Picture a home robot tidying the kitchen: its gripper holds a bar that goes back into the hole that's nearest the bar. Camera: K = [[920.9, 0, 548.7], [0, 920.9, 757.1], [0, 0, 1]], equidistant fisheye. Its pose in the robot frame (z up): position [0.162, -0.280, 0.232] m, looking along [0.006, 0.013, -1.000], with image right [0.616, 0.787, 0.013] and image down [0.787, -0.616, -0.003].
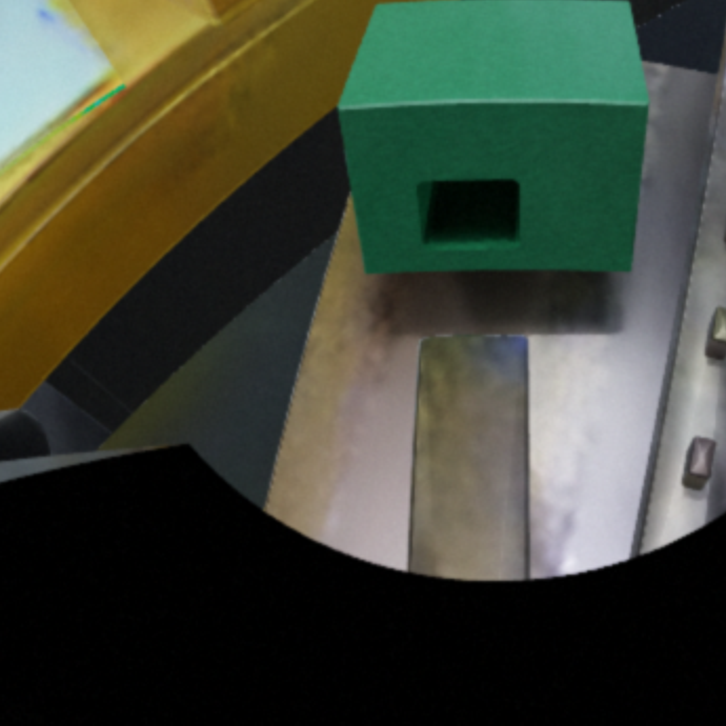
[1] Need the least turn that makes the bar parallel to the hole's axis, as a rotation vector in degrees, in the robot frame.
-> [-7, -9, -1]
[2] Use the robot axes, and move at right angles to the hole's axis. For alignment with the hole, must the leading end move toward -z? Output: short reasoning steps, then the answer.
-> Move to the right ≈ -3.2 mm, along [0.65, 0.76, -0.10]
Move further from the camera ≈ -6.0 mm, along [0.22, -0.31, -0.93]
z: -3.2 × -0.1 + -6.0 × -0.93 = 5.9 mm
Final answer: no
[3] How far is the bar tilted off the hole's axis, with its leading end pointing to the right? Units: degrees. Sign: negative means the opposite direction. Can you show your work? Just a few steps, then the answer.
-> Leading end at (475, 358)
30 mm back along its center line: (472, 514)
If it were straight, that would be at (467, 494)
The difference has a component of 6.4 px to the right
At about 6.49 px/mm, that's 6.4 / 6.49 = 1.0 mm
Its tail end leans asin(1.0 / 30) = 2° that way, so its leading end points to the left
Final answer: -2
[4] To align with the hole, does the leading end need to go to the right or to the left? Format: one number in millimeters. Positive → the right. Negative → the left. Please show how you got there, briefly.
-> Leading end at (475, 358), hole at (469, 215)
Gap along the axis ≈ 34.8 mm
Pushed straight in, it lands at (484, 240)
Its miss has a component of 16.9 px to the right
Scale that way ≈ 5.22 px/mm
Offset = 16.9 / 5.22 = 3.2 mm
Final answer: -3.2
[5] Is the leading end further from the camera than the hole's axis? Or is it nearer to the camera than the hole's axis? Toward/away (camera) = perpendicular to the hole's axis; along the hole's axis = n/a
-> further
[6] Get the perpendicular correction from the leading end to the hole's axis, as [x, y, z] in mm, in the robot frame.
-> [-3.4, -0.6, 5.9]
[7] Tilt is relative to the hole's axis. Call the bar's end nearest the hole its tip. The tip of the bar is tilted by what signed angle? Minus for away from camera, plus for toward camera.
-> +11°
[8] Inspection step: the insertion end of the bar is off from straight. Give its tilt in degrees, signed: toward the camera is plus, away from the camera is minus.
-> 11°
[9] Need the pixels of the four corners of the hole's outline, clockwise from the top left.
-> (415, 181), (519, 179), (520, 249), (422, 250)
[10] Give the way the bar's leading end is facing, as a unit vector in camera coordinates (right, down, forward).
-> [-0.01, -0.98, 0.18]
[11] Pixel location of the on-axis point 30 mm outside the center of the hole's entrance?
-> (460, 313)
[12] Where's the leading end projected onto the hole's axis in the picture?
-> (458, 332)
